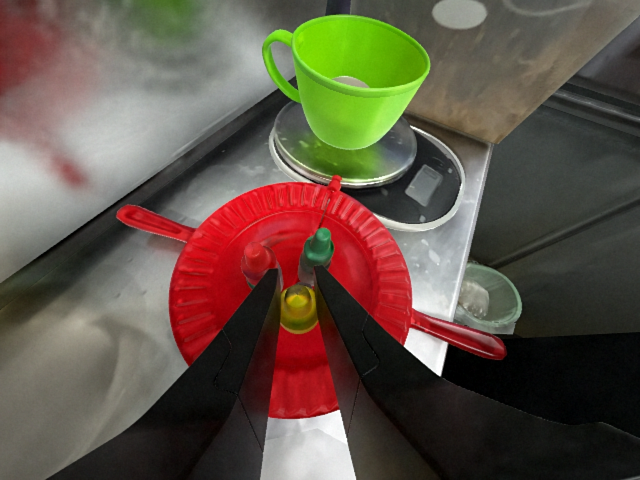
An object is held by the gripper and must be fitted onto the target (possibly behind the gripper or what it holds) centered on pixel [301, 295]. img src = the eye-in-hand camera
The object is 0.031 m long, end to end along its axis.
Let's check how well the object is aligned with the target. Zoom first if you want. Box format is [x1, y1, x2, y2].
[250, 250, 360, 360]
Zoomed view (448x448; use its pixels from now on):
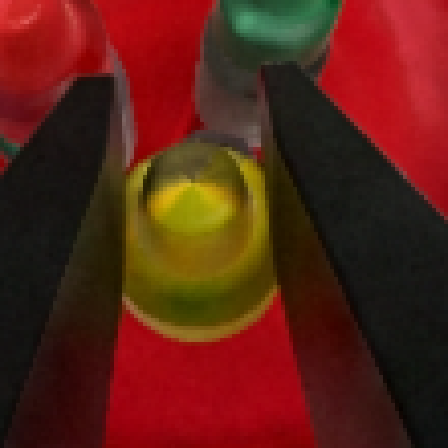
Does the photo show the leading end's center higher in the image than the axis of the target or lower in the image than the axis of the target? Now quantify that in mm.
Lower, 9.9 mm
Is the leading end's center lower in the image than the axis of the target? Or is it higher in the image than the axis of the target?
Lower
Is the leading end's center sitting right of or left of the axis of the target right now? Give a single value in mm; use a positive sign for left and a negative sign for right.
0.7
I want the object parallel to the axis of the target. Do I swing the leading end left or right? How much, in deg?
Left, 1°
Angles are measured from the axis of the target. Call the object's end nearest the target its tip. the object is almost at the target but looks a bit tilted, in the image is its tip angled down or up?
its tip is angled down.
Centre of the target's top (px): (209, 187)
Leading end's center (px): (200, 253)
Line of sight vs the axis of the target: 13°
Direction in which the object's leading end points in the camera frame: [-0.07, 0.50, 0.86]
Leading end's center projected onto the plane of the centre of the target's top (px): (200, 262)
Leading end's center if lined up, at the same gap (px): (209, 173)
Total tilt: 2°
